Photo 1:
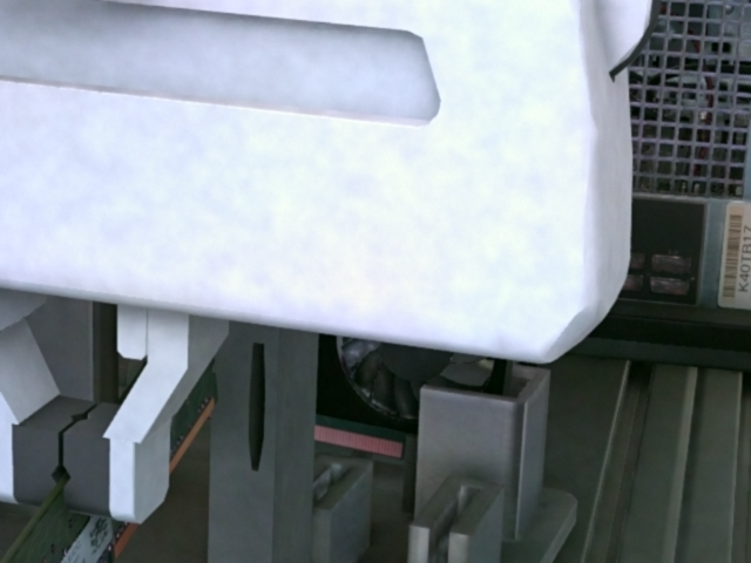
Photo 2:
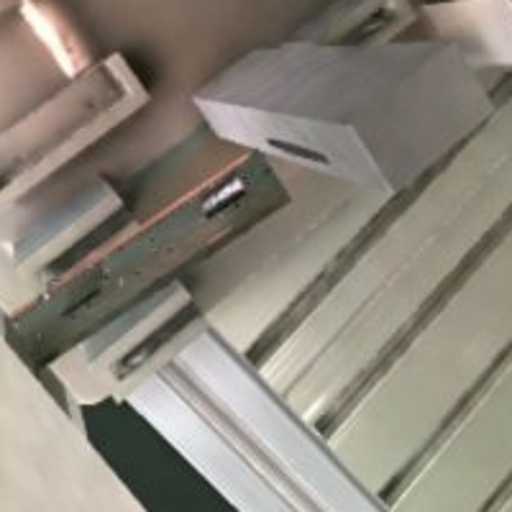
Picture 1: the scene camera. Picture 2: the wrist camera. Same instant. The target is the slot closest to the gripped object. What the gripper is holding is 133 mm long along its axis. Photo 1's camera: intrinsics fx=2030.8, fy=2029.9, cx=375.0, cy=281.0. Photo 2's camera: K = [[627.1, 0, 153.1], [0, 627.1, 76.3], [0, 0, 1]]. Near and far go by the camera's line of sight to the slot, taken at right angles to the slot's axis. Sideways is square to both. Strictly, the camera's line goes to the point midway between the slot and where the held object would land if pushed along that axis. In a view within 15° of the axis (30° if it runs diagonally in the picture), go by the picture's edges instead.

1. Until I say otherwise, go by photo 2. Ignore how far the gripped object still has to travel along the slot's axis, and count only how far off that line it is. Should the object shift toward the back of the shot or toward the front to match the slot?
Toward the back
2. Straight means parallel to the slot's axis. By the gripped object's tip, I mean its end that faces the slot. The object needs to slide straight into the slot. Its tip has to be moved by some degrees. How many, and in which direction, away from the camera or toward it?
14 degrees, away from the camera.
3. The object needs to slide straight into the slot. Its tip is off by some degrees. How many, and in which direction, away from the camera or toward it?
14 degrees, toward the camera.
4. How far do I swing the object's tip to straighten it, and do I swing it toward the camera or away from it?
14°, away from the camera
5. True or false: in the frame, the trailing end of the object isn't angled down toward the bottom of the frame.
True
